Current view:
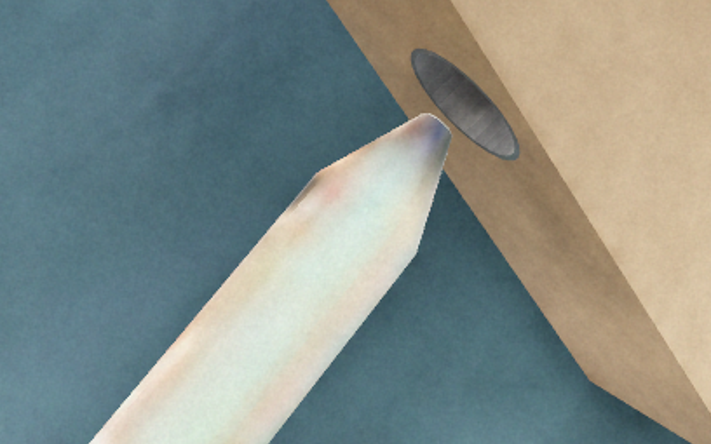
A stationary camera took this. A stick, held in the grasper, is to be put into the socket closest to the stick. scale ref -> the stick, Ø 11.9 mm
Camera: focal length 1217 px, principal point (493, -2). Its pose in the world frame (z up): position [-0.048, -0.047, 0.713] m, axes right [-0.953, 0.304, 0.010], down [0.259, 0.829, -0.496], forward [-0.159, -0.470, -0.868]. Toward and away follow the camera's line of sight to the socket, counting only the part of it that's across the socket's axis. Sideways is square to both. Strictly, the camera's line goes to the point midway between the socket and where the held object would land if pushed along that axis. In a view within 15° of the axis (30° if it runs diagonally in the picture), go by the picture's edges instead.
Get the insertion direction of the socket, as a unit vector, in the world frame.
[-0.87, -0.50, 0.00]
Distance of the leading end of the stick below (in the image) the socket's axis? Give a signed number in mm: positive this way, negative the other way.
-0.4
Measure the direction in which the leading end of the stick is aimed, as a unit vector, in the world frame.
[-0.81, -0.58, 0.06]
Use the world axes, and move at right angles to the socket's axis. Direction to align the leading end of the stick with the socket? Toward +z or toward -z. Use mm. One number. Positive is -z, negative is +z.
2.6
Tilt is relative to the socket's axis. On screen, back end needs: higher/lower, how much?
Higher, 7°
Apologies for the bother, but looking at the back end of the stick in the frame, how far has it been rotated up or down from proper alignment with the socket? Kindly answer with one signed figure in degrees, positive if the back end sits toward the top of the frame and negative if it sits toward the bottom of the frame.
-7°
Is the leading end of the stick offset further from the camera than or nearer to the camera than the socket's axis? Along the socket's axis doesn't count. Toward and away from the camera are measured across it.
Nearer
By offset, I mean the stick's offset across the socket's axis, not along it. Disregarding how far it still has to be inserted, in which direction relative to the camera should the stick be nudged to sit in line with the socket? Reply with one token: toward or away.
away
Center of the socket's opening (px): (464, 105)
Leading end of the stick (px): (438, 123)
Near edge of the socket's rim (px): (479, 90)
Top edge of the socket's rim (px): (416, 56)
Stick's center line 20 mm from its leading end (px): (304, 289)
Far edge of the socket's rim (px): (450, 118)
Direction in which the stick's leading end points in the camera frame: [0.60, -0.72, 0.35]
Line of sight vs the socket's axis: 73°
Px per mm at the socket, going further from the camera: 3.0
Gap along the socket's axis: 3.9 mm
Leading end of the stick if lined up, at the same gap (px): (436, 132)
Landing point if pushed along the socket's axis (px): (466, 96)
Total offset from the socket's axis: 2.6 mm
